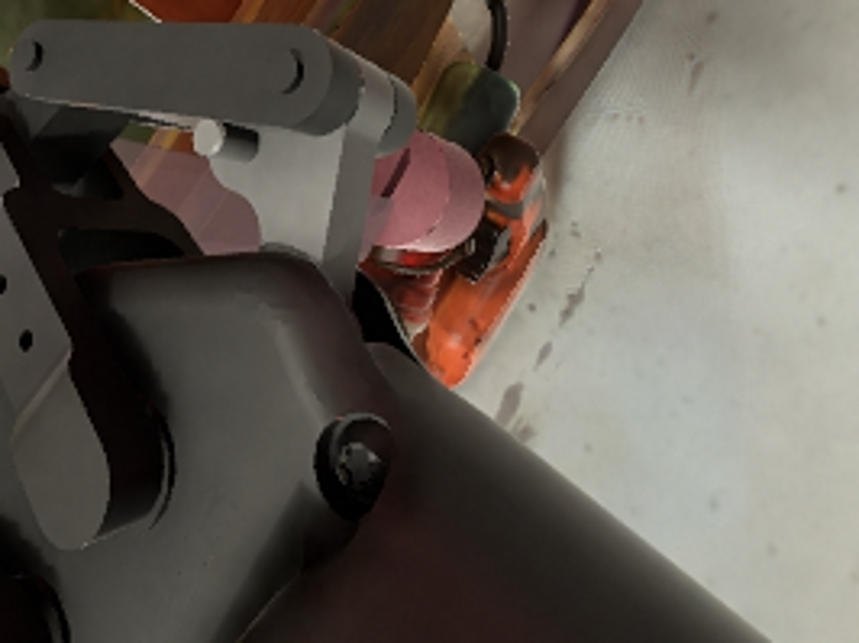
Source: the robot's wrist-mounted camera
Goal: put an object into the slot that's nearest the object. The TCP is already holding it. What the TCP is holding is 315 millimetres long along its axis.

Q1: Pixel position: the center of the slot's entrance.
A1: (392, 184)

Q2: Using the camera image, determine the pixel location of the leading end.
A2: (378, 232)

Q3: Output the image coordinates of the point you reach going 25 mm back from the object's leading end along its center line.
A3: (352, 228)

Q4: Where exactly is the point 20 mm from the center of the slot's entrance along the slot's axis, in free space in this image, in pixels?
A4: (372, 179)

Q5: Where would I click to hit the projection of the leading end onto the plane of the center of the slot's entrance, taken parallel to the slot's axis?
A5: (379, 232)

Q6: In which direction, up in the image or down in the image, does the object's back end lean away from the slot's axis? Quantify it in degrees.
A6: 0°

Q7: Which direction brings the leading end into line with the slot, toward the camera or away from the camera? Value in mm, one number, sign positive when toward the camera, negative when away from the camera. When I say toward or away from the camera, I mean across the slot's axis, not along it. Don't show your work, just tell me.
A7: 2.6
